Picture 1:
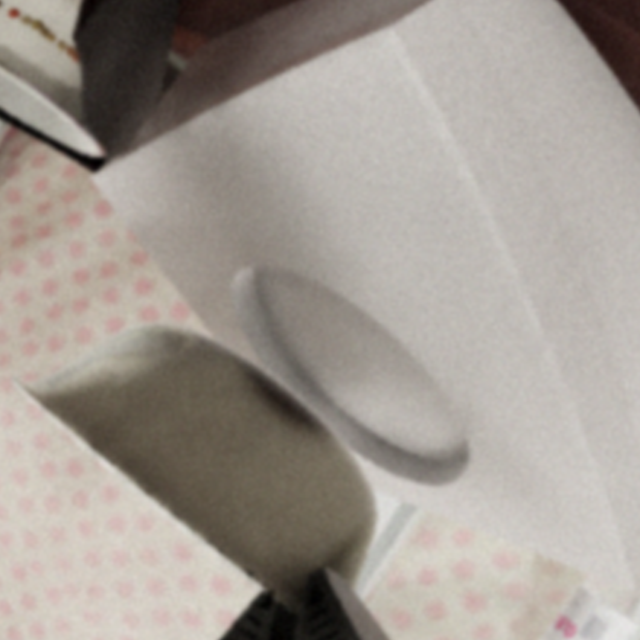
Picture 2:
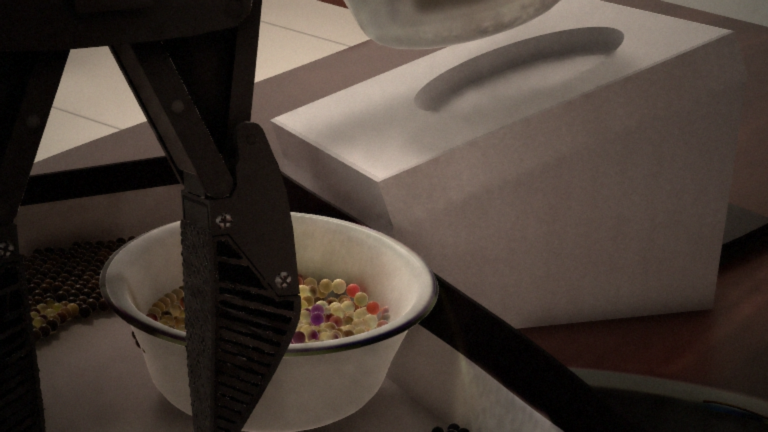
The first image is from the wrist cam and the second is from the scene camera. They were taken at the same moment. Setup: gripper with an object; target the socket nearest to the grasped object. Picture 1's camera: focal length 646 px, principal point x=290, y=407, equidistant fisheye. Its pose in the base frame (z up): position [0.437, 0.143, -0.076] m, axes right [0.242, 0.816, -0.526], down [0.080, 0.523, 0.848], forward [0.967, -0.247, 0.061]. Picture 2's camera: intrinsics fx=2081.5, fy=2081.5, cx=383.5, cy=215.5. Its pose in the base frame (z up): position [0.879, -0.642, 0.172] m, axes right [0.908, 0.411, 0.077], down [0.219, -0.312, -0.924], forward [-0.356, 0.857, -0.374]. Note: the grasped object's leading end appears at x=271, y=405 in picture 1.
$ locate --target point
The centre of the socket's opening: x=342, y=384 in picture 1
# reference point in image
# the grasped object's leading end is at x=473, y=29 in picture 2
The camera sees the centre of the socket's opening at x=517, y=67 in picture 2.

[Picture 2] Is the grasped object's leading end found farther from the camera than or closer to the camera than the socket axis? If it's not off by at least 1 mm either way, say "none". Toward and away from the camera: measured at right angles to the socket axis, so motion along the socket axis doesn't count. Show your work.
Picture 2: leading end at x=473, y=29, socket at x=517, y=67
Picture 1: leading end at x=271, y=405, socket at x=342, y=384
Let g be the gap along the axis, d the offset away from picture 2's camera, and s the offset to the right in picture 2
s ≈ -12.0 mm
In picture 2 it looks 19.6 mm out along the axis: 0.97 g + 0.24 d = 19.6
In picture 1 it looks -10.4 mm across the axis (right is positive): 0.77 d + 0.64 s = -10.4
Solving: g = 21.1 mm, d = -3.5 mm
So: closer

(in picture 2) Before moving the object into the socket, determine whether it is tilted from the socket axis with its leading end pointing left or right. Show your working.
Leading end at x=473, y=29
10 mm back along its center line: x=467, y=5
If it were straight, that would be at x=465, y=6
The difference has a component of 1.8 px right
At about 2.56 px/mm, that's 1.8 / 2.56 = 0.7 mm
Its tail end leans asin(0.7 / 10) = 4° that way, so its leading end points left
So: left

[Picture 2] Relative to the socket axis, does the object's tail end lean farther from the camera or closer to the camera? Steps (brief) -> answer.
If it were straight, the object would be seen about 77° from end-on
It's seen about 79° from end-on
Its tail end leans 79 - 77 = 2° farther from the camera, so its leading end points closer to the camera
So: farther
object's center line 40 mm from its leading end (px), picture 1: x=177, y=521
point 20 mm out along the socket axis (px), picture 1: x=298, y=433
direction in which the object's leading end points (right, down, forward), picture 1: [0.61, -0.75, 0.26]
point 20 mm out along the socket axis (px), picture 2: x=502, y=21
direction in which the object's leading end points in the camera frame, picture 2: [0.25, 0.93, 0.26]
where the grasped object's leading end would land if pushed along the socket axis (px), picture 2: x=489, y=79
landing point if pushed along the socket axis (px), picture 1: x=321, y=352
